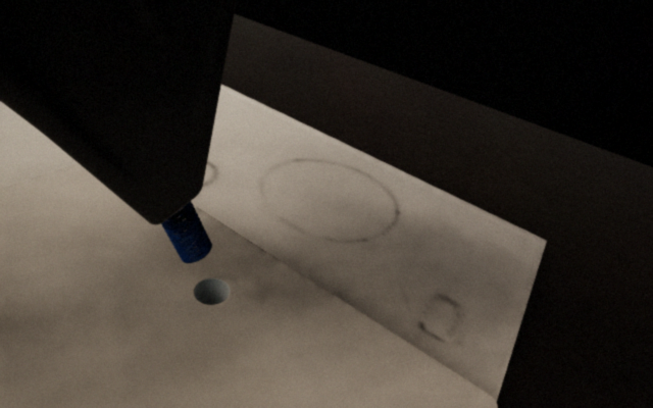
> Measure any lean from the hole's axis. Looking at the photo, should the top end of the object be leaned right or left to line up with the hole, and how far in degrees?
Right, 23°
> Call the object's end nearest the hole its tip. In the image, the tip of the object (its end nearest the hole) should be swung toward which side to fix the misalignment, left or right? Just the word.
left
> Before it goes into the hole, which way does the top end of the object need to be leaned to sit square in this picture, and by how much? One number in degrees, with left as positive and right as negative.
-23°
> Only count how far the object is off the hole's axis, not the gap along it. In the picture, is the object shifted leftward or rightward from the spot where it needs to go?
It's shifted leftward.
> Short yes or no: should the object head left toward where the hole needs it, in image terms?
No
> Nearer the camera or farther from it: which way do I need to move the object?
Farther from it.
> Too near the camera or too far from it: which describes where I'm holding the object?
Too near the camera.
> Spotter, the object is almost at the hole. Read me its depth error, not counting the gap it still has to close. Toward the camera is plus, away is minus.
+1.0 mm
